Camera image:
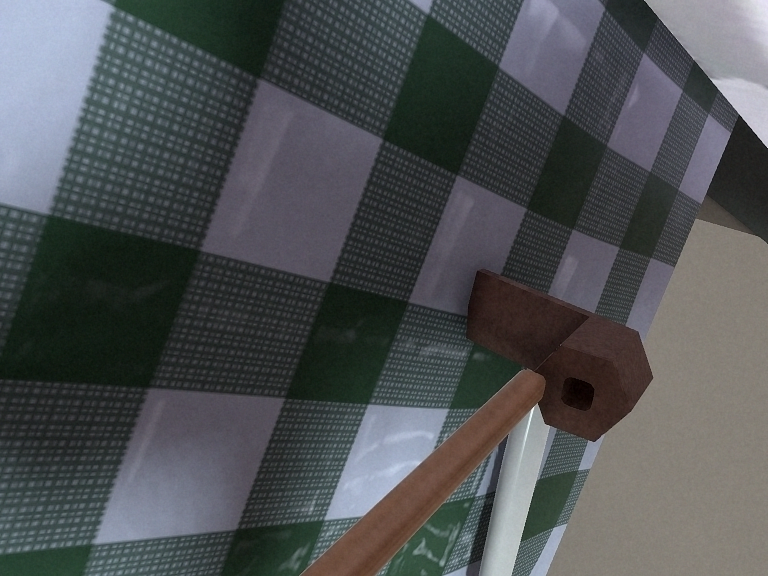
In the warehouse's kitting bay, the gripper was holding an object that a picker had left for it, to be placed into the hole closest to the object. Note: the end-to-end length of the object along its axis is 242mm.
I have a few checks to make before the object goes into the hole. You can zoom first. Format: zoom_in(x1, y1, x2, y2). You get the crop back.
zoom_in(440, 280, 620, 460)
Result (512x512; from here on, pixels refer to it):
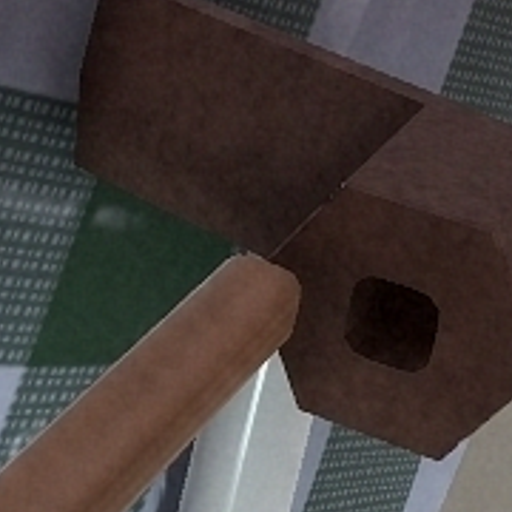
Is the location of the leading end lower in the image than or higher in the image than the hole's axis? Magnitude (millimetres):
higher, 2.8 mm
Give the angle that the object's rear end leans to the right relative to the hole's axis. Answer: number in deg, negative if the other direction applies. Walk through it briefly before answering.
Leading end at (263, 292)
30 mm back along its center line: (89, 466)
If it were straight, that would be at (88, 465)
The difference has a component of 1.0 px to the right
At about 15.19 px/mm, that's 1.0 / 15.19 = 0.1 mm
Its rear end leans asin(0.1 / 30) = 0° that way
=> 0
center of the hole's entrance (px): (391, 324)
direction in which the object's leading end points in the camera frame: [0.52, -0.26, 0.81]
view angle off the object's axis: 31 degrees
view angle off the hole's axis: 29 degrees
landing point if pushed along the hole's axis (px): (290, 266)
